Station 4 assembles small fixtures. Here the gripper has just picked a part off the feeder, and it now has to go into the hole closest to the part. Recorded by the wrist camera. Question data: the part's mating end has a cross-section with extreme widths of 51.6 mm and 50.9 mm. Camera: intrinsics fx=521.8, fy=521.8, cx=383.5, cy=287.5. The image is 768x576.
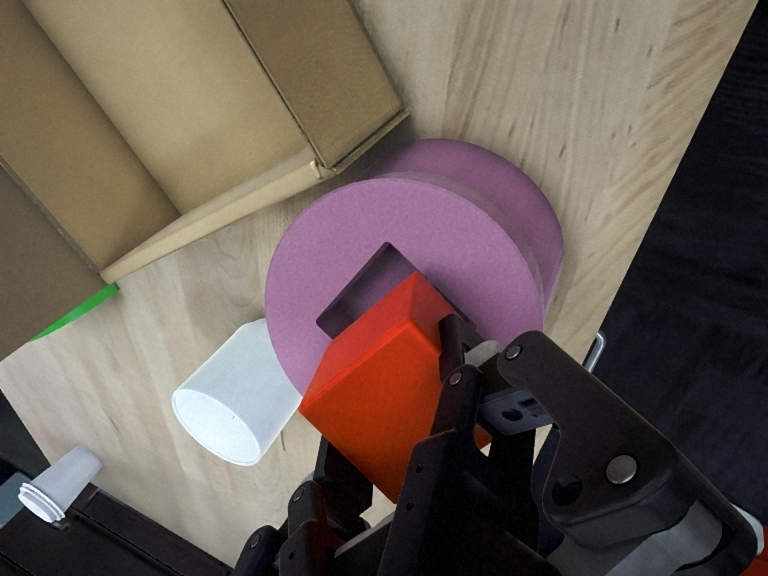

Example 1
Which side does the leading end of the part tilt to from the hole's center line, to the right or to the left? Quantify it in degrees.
11° left
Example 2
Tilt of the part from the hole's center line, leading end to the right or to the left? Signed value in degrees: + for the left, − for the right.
11
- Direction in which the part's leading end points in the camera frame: [0.11, -0.32, 0.94]
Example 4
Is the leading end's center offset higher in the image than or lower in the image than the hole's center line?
Lower
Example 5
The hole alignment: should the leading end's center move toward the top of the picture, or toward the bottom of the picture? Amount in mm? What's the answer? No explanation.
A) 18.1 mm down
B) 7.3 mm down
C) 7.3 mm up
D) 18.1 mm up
C
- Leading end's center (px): (412, 349)
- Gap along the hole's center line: 7.6 mm
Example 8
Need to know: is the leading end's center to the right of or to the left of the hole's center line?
Right
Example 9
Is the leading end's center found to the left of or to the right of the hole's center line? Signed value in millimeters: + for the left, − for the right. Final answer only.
-10.9
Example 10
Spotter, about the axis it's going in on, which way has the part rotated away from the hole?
Clockwise
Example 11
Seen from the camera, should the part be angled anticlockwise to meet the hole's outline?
Yes
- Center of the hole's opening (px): (392, 324)
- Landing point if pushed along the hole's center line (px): (416, 343)
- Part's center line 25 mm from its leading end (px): (408, 378)
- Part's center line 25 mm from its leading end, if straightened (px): (395, 375)
